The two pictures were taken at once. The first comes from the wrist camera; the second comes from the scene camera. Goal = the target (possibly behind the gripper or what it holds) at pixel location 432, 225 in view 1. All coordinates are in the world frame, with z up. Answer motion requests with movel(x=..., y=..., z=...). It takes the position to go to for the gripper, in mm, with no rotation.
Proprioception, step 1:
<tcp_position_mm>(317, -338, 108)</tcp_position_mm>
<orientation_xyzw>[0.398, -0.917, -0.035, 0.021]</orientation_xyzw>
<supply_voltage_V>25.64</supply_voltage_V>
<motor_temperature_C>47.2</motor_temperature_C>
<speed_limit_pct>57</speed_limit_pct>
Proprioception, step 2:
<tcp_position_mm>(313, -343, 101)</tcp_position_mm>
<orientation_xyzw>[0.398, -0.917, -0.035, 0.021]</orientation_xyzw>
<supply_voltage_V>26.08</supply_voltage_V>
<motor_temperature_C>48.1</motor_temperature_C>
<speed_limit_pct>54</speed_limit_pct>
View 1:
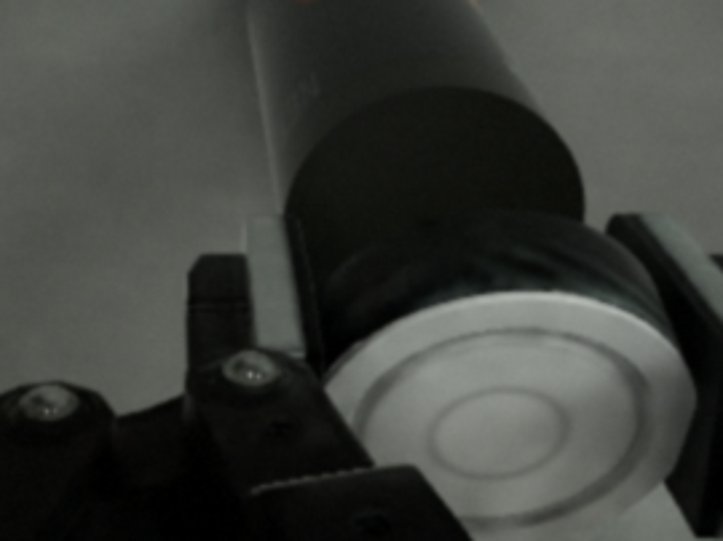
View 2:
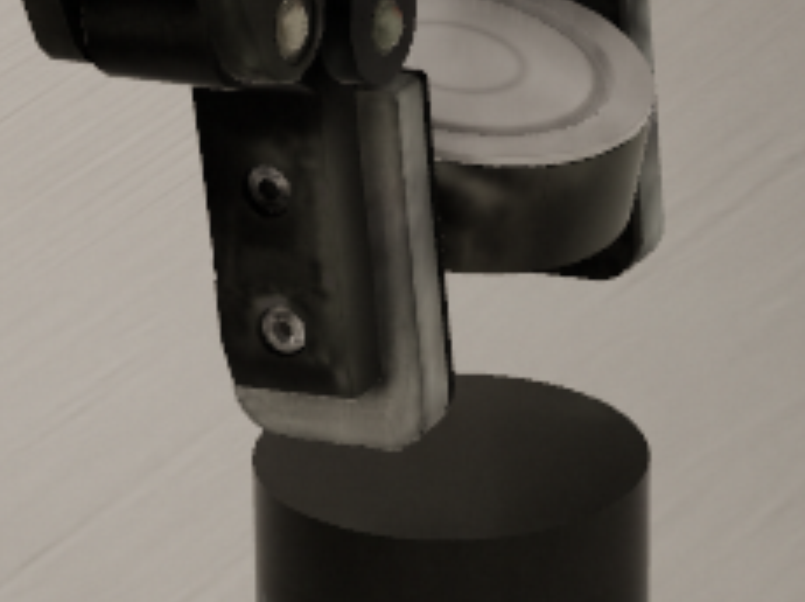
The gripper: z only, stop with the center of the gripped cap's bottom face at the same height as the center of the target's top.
movel(x=313, y=-343, z=70)

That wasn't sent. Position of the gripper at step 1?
(317, -338, 108)
